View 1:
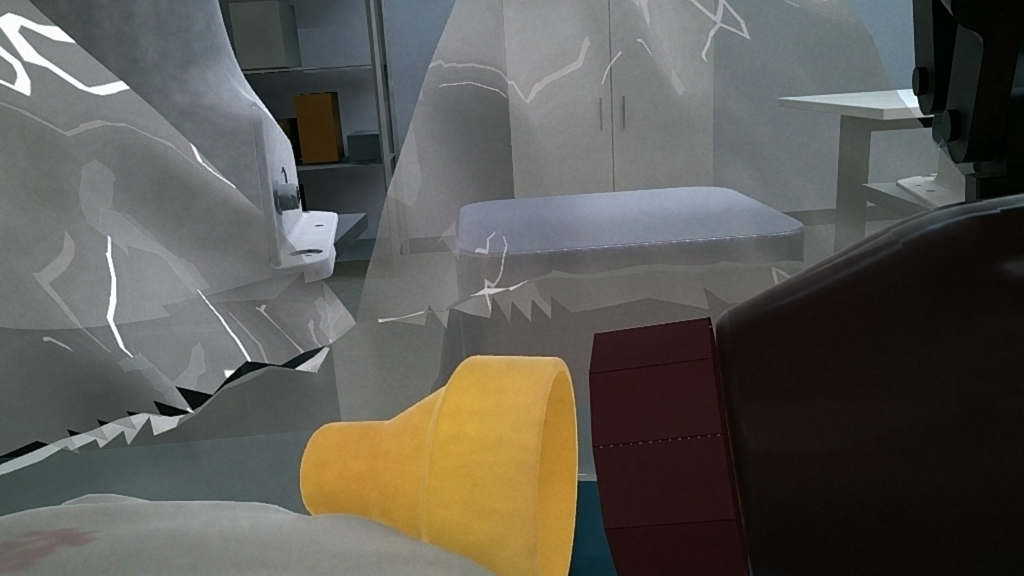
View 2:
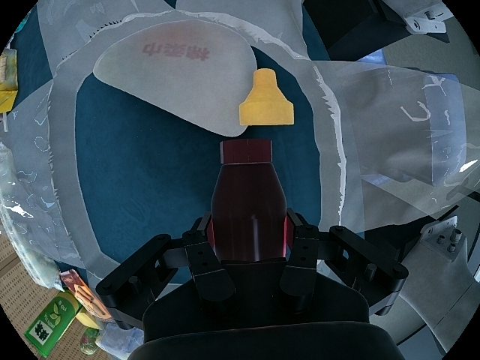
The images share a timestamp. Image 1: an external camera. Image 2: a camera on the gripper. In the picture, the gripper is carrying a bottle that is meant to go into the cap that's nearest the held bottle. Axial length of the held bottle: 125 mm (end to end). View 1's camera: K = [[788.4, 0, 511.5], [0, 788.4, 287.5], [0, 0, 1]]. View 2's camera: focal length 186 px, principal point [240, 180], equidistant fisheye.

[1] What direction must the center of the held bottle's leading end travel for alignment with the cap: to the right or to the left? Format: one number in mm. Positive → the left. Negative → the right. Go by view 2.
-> -16.4

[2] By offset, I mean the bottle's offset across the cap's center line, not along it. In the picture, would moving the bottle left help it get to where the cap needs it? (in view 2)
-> No

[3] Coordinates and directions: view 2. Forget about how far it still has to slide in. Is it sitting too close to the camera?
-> Yes

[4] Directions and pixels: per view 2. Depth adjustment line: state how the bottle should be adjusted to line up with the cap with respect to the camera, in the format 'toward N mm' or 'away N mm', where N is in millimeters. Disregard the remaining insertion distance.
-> away 16.1 mm

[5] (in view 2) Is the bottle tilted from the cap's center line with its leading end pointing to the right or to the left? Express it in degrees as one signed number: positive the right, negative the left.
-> -1.0

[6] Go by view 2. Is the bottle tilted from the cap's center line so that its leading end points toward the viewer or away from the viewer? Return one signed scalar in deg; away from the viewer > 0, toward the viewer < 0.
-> 8.9

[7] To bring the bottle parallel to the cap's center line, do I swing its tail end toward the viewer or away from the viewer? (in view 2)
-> away
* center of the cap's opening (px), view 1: [559, 484]
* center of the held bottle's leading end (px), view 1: [618, 459]
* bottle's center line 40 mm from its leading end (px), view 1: [930, 430]
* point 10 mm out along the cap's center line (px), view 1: [618, 487]
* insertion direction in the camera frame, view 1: [-0.97, 0.00, 0.23]
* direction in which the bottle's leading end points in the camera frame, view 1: [-0.95, 0.15, 0.26]
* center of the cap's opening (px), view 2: [266, 124]
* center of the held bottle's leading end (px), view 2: [245, 141]
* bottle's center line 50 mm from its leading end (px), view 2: [248, 209]
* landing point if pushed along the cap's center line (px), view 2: [245, 124]
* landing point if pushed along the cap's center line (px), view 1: [534, 455]
